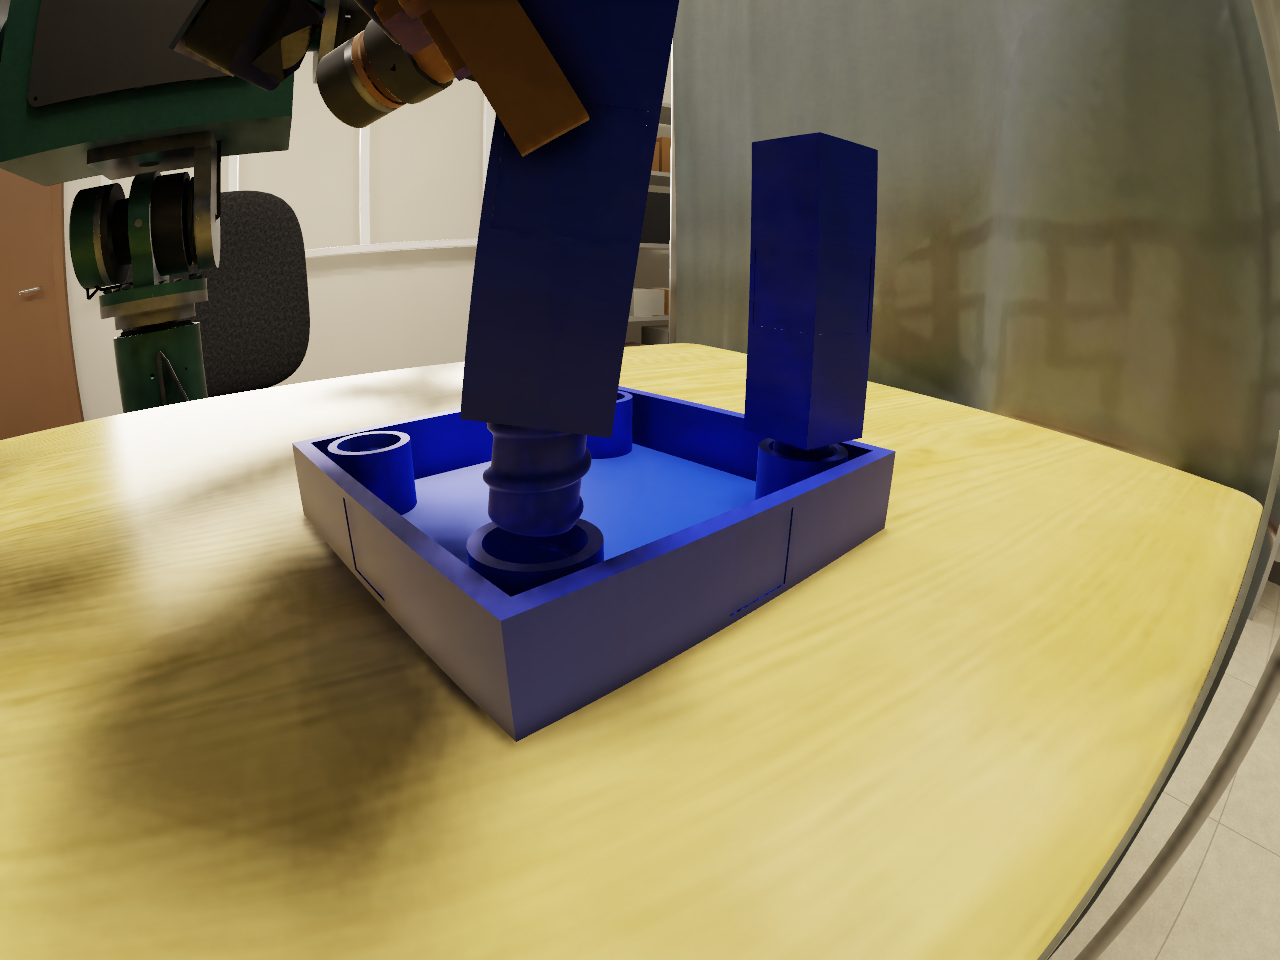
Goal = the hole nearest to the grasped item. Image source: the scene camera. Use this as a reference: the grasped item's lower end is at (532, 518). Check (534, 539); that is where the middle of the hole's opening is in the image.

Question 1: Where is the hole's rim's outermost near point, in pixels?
(536, 563)
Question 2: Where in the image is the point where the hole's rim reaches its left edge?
(481, 542)
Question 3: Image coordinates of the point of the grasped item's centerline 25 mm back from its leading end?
(543, 410)
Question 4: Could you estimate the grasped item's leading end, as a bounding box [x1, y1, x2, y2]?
[487, 500, 576, 538]
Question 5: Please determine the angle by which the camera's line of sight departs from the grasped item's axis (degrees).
66
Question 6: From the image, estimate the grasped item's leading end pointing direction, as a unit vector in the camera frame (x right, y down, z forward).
[-0.15, 0.93, 0.33]
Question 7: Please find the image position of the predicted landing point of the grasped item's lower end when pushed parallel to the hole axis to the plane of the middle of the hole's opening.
(533, 540)
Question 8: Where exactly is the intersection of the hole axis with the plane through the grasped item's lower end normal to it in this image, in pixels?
(533, 517)
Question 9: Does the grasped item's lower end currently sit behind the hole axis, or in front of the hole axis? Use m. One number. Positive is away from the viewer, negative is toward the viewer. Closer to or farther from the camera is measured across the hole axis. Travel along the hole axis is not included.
-0.0004
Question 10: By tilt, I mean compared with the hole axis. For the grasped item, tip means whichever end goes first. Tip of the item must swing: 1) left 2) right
2
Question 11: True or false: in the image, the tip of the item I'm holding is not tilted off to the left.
False
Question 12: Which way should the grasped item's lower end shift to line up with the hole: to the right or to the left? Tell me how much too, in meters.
0.0003 m right
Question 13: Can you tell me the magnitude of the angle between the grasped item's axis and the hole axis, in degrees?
8
